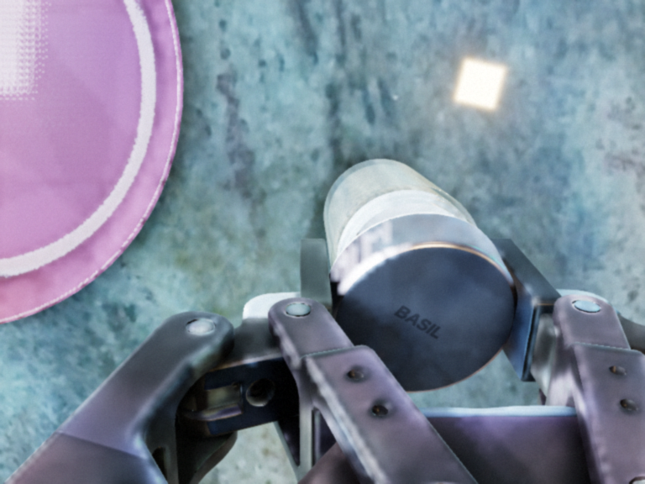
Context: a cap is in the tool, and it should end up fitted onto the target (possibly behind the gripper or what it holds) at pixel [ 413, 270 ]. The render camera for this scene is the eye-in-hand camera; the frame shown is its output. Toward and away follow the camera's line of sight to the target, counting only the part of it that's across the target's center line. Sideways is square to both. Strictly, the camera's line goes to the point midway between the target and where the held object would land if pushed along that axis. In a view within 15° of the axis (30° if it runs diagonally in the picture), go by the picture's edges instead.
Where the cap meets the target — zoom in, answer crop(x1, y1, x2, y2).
crop(280, 100, 610, 430)
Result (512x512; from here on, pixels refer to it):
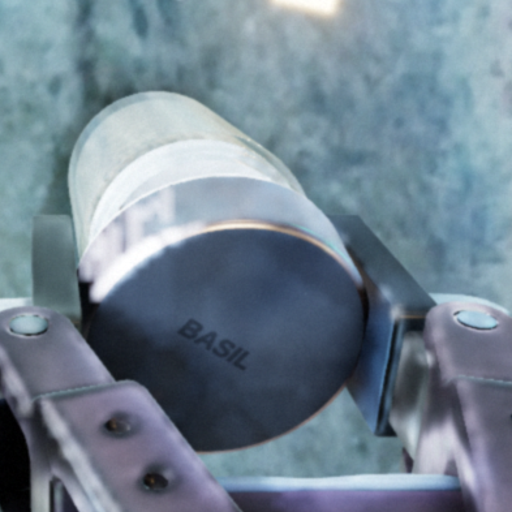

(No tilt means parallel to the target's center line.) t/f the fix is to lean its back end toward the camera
true

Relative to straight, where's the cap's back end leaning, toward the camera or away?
It's leaning away from the camera.

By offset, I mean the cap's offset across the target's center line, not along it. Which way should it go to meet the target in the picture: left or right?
Right

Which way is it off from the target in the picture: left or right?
Left

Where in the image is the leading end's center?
x=208, y=293

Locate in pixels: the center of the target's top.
x=207, y=263

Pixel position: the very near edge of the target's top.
x=153, y=164

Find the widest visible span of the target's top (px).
228 px

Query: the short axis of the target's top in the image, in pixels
217 px

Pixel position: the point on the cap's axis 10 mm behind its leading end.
x=222, y=331

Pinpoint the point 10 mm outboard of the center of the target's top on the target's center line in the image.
x=217, y=280

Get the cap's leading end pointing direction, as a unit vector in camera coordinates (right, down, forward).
[-0.09, -0.51, 0.85]

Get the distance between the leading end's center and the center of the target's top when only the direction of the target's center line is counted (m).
0.0146 m

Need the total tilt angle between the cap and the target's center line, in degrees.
17.6°
